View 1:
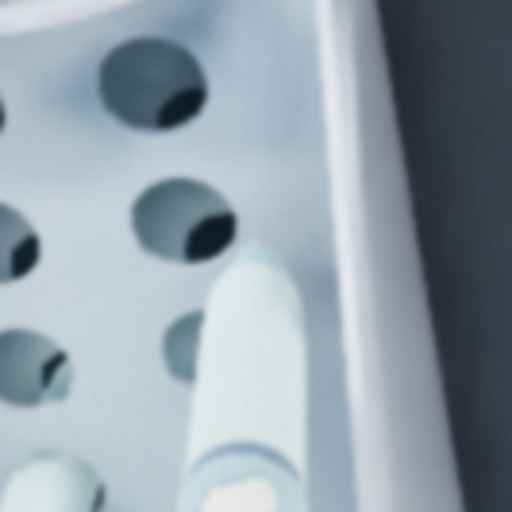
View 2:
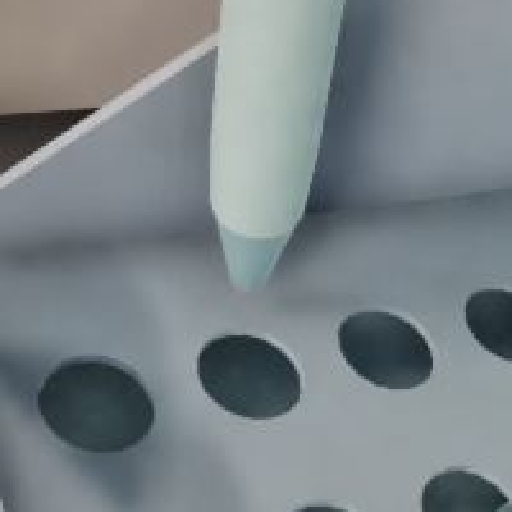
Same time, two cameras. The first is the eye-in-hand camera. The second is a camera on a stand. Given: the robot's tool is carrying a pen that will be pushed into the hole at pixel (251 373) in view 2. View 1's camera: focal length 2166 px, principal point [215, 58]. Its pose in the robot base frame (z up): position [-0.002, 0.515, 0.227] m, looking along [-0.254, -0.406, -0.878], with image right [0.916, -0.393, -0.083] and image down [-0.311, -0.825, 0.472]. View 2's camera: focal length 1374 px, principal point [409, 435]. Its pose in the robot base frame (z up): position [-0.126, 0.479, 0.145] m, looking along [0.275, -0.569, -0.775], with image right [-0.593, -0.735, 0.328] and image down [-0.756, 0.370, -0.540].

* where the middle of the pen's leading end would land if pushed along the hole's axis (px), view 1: [259, 229]

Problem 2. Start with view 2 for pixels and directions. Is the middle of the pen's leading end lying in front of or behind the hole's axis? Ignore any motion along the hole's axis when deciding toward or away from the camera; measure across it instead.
behind

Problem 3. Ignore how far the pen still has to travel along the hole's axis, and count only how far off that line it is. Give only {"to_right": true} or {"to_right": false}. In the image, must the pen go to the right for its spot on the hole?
{"to_right": true}

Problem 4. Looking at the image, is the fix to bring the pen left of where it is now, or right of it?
The fix is to bring it right.
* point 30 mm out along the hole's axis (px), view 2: [330, 182]
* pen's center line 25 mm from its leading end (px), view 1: [251, 357]
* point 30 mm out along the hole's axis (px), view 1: [153, 392]
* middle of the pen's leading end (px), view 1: [257, 247]
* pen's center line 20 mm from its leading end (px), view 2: [263, 157]
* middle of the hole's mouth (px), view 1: [183, 223]
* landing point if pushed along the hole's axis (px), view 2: [238, 311]

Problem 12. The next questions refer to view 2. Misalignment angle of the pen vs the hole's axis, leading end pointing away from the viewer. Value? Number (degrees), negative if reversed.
2
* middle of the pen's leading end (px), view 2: [246, 291]
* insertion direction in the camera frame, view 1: [0.08, -0.47, 0.88]

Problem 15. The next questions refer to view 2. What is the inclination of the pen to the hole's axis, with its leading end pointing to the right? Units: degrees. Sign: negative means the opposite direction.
9

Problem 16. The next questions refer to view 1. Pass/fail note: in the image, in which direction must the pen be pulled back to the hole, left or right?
Left

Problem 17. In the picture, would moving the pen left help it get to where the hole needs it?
Yes
